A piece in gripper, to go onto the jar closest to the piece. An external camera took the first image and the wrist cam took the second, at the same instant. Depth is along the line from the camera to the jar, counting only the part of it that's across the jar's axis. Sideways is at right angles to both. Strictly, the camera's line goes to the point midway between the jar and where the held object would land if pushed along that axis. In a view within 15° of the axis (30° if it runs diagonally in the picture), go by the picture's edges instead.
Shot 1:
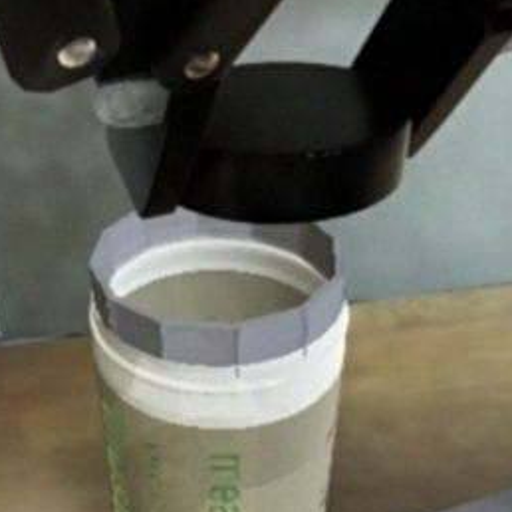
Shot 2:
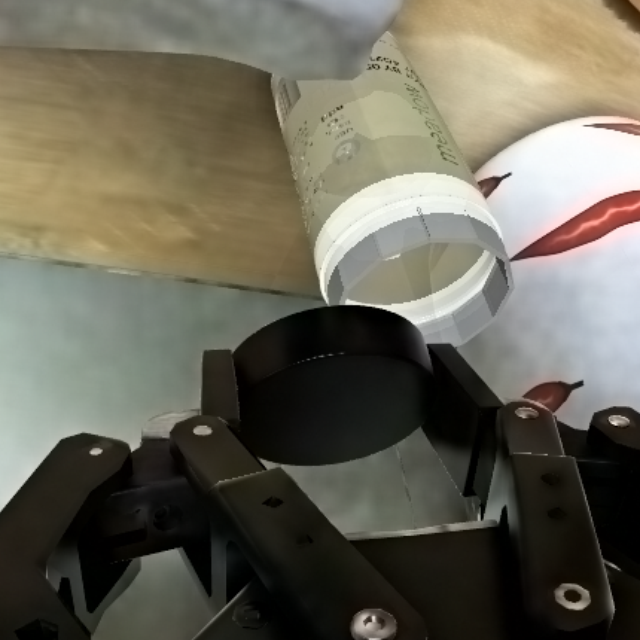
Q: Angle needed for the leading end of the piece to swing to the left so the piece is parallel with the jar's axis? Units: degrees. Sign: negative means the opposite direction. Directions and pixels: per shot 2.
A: 0.5

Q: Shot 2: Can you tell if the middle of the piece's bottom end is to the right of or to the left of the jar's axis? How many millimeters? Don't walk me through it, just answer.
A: 27 mm left

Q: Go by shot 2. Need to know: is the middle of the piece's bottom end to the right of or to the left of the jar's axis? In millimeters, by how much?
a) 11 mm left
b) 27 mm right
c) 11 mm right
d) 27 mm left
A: d

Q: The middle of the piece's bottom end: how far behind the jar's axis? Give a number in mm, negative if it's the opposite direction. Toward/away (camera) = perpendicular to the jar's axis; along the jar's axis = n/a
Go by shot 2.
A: 10

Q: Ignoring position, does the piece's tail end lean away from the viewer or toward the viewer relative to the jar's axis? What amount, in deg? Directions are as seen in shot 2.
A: 1.1 degrees toward
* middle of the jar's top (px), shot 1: [213, 250]
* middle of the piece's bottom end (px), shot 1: [268, 162]
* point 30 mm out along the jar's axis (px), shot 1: [209, 89]
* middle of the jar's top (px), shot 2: [426, 304]
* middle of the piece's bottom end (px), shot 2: [326, 371]
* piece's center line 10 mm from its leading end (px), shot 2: [332, 406]
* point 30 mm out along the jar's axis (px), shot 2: [461, 414]
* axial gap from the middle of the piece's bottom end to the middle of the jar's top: 4 mm
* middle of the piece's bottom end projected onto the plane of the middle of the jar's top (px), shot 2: [323, 358]
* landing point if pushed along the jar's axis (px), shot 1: [268, 180]

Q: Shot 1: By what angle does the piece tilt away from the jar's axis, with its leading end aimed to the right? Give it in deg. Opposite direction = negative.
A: -1.2
